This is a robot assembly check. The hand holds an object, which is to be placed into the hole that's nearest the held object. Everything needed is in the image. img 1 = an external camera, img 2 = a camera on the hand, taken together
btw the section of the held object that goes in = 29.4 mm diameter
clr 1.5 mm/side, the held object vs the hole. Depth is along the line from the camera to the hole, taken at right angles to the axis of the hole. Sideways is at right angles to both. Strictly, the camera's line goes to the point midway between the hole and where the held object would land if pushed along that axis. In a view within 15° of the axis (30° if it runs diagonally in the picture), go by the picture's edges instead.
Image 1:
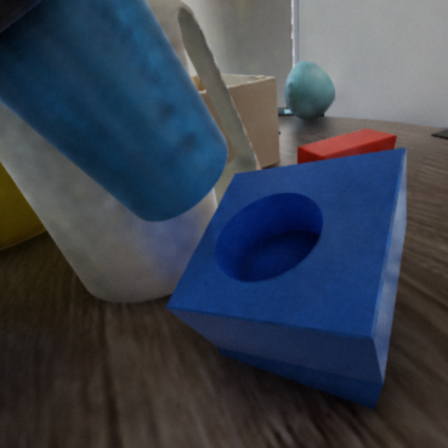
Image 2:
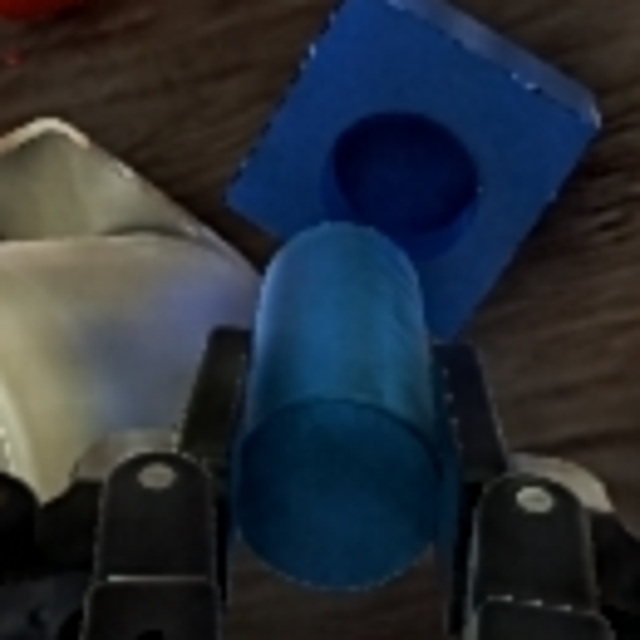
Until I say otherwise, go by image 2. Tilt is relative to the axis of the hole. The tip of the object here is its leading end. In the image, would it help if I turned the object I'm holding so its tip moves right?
Yes
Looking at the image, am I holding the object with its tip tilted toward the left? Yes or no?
Yes
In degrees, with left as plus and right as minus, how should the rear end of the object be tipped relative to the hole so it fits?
+8.3°
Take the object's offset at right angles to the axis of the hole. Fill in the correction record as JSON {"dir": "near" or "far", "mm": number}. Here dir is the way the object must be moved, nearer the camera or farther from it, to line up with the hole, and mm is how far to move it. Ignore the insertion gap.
{"dir": "near", "mm": 15.5}
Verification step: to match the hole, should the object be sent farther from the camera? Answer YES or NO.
NO
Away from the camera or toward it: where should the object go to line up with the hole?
Toward it
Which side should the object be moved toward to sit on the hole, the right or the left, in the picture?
right
